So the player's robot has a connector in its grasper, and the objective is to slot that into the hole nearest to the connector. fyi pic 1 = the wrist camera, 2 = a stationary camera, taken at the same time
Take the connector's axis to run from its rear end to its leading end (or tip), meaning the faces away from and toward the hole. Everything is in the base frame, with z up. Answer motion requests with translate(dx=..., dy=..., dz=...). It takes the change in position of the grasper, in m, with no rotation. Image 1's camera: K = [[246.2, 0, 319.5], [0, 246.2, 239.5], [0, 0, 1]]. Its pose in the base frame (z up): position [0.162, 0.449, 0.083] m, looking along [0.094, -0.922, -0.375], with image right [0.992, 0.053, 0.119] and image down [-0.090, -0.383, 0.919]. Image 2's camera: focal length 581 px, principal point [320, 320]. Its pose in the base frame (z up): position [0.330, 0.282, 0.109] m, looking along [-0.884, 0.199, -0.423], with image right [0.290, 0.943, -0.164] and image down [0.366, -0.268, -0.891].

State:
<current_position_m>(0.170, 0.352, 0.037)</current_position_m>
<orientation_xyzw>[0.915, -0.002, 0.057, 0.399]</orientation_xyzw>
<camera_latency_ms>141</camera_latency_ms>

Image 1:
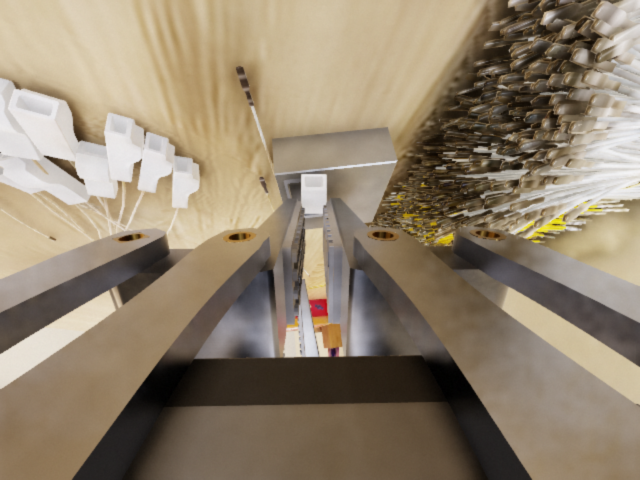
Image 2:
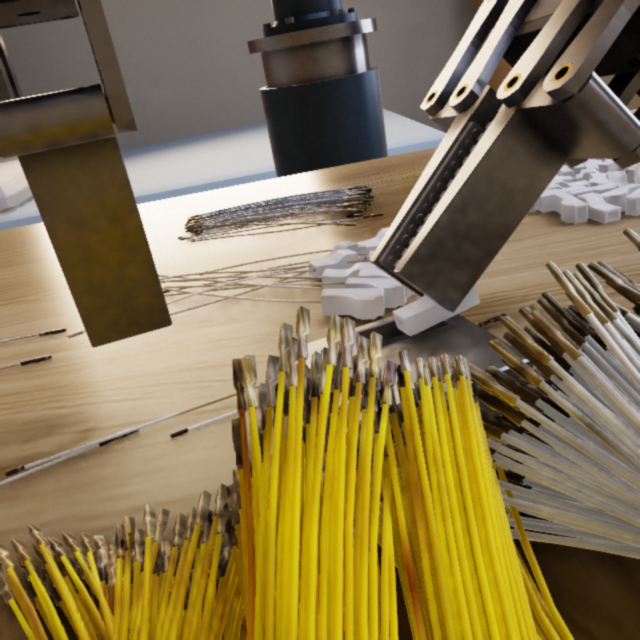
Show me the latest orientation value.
[0.915, -0.002, 0.057, 0.399]
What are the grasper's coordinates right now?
(0.170, 0.352, 0.037)
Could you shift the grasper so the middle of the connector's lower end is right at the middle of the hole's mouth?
translate(dx=-0.003, dy=-0.014, dz=-0.003)
